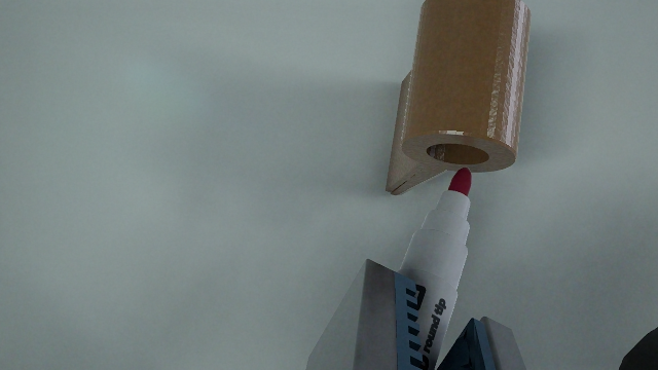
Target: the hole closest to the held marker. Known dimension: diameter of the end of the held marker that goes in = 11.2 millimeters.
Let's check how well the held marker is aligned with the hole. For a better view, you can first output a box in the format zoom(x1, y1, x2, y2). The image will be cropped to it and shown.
zoom(340, 120, 590, 370)
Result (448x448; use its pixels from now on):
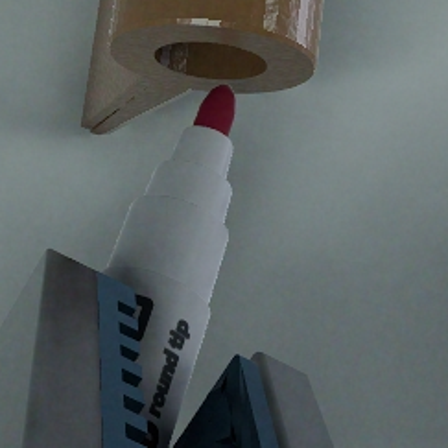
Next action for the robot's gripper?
Swing the held marker's tail end 10° right and 14° to the far side, pivoting on its leading end. Move the held marker 2.1 mm left. Then slide it straight in.
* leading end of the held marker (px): (225, 86)
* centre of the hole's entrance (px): (209, 61)
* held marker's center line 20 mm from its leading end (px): (173, 238)
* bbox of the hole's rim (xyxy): [154, 41, 267, 79]
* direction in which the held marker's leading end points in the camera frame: [0.37, -0.83, 0.43]
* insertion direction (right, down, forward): [0.17, -0.95, 0.26]
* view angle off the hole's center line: 71°
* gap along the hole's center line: 2.8 mm
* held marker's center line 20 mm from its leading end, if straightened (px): (205, 258)
